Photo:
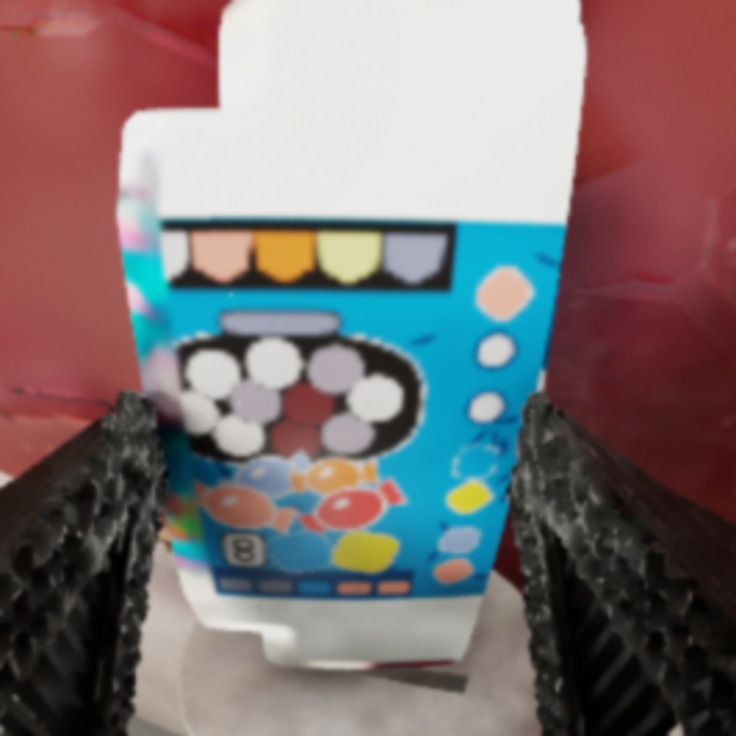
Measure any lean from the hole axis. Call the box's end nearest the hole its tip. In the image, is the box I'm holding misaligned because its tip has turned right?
No
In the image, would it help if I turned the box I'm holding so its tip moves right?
Yes
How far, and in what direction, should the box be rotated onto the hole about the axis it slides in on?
18.1 degrees clockwise
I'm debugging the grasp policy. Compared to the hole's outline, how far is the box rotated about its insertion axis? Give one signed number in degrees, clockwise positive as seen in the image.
-18.1°
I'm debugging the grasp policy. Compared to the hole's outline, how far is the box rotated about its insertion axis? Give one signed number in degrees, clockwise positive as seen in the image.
-18.1°
